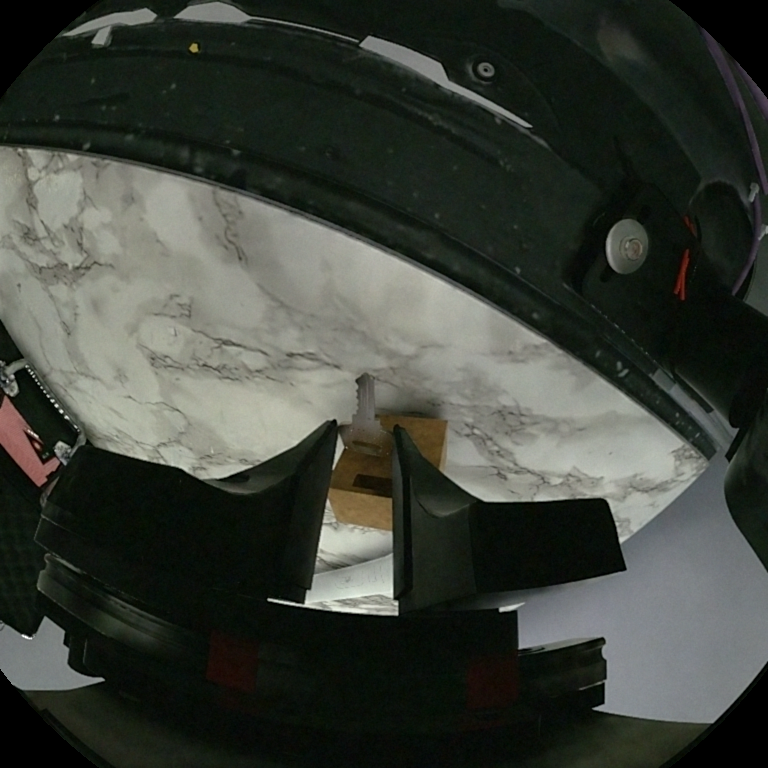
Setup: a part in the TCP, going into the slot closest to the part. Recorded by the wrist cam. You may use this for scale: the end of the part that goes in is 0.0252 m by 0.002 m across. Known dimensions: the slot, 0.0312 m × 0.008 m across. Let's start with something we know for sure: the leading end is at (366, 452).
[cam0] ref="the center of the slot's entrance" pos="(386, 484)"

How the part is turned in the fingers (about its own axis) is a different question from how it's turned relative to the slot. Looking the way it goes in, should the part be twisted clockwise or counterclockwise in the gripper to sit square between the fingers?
It should be twisted counterclockwise in the gripper.
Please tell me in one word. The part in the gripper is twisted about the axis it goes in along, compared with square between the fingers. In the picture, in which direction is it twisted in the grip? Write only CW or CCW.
CW
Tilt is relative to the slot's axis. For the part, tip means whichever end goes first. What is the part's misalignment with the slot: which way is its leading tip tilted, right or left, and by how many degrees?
Left, 5.5 degrees
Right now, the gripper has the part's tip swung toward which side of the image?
Left
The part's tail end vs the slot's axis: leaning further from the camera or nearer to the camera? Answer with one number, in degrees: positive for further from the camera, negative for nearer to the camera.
-11.9
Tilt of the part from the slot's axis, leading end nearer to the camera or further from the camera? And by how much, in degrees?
11.9 degrees further
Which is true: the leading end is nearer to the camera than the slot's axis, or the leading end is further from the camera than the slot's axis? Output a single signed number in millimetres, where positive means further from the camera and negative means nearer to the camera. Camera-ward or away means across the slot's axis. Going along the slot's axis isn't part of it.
+16
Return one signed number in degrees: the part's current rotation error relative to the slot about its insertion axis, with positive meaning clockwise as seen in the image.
-2.3
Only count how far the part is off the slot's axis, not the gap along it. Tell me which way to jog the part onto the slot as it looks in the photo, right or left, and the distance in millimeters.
Right, 6 millimeters
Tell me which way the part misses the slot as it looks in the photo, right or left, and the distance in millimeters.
Left, 6 millimeters
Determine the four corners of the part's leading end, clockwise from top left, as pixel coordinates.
(346, 446), (388, 454), (387, 458), (345, 449)
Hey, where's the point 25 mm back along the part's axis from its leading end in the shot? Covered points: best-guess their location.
(365, 419)
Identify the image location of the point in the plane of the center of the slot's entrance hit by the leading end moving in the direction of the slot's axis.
(368, 462)
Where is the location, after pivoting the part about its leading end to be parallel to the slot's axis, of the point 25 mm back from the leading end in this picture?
(358, 411)
